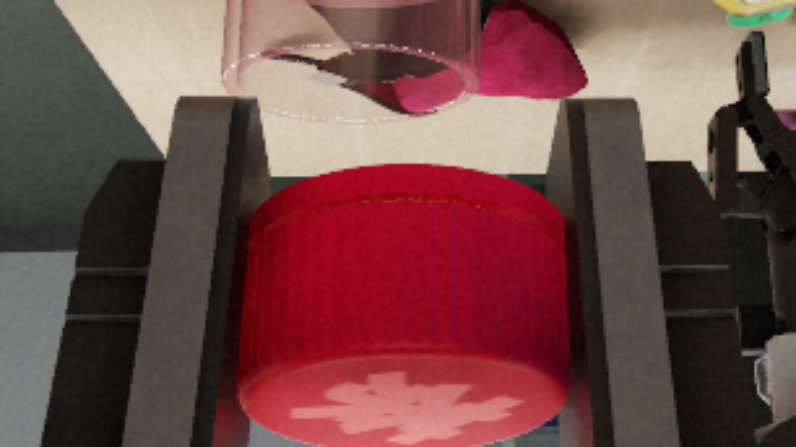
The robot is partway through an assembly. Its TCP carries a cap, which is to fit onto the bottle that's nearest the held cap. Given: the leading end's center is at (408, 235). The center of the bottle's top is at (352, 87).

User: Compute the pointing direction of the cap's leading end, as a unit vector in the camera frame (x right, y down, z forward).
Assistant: [-0.03, -0.82, 0.57]
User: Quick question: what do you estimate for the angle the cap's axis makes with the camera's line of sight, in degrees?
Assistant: 65.5°
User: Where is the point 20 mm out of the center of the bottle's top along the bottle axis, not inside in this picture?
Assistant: (347, 297)
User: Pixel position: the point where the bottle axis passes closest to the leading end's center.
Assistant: (348, 234)
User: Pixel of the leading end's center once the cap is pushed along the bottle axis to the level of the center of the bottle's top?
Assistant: (408, 89)
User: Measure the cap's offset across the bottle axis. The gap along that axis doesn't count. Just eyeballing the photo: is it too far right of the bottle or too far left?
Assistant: It's too far right.
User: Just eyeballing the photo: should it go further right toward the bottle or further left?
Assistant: It should go further left.
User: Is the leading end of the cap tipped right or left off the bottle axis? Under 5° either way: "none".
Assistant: none
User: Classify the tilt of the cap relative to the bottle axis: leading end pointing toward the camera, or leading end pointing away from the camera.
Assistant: Away
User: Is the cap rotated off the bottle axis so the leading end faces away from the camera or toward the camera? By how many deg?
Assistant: Away, 12.5°
